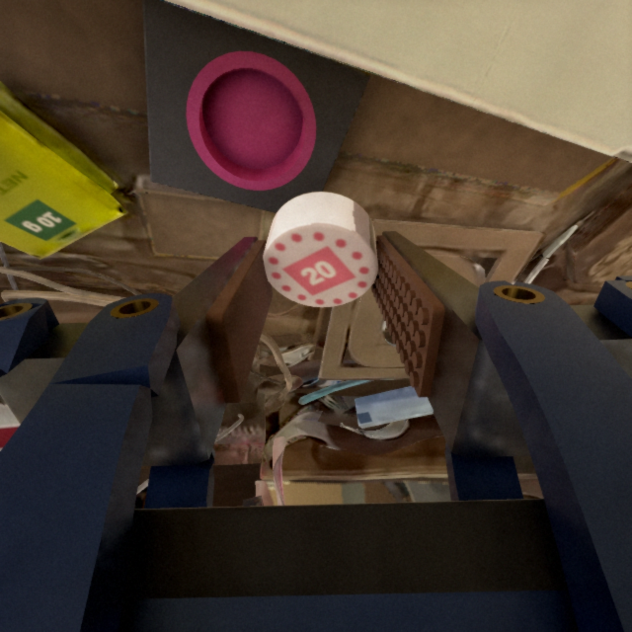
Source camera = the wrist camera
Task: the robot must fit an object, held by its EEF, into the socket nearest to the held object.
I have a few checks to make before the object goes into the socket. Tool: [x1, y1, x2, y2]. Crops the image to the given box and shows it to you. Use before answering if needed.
[130, 0, 500, 370]
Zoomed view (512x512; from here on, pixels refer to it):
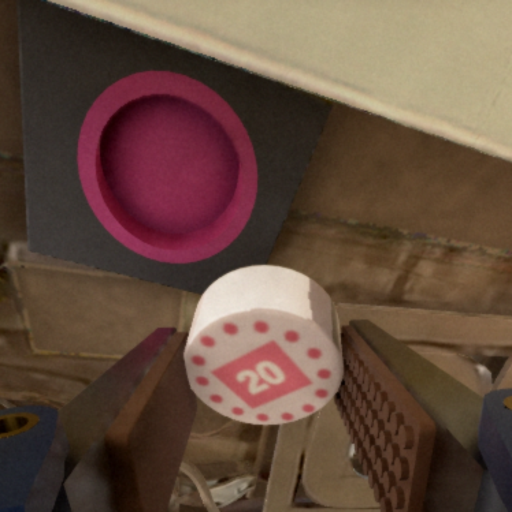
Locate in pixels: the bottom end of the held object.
[266, 331]
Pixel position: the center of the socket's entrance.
[171, 182]
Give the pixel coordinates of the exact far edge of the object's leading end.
[265, 382]
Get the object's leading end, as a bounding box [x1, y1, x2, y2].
[194, 265, 338, 382]
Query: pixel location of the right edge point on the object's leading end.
[338, 333]
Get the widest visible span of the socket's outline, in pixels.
162 px
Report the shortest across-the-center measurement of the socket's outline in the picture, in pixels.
140 px
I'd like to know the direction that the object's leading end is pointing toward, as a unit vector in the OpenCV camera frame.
[0.07, -0.79, 0.61]
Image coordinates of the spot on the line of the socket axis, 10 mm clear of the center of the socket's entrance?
[170, 201]
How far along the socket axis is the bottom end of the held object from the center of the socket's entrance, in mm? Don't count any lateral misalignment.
37 mm
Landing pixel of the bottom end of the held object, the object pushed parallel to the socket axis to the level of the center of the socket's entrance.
[250, 249]
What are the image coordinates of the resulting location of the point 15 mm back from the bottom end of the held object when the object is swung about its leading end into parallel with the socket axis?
[274, 375]
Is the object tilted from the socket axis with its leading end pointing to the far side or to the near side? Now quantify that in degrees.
Far side, 1 degree
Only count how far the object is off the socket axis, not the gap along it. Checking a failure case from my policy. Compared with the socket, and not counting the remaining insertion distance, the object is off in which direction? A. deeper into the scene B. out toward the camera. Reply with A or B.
A
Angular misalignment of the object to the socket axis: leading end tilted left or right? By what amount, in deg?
Right, 10 degrees
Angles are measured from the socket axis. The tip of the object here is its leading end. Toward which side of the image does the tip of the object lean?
Right
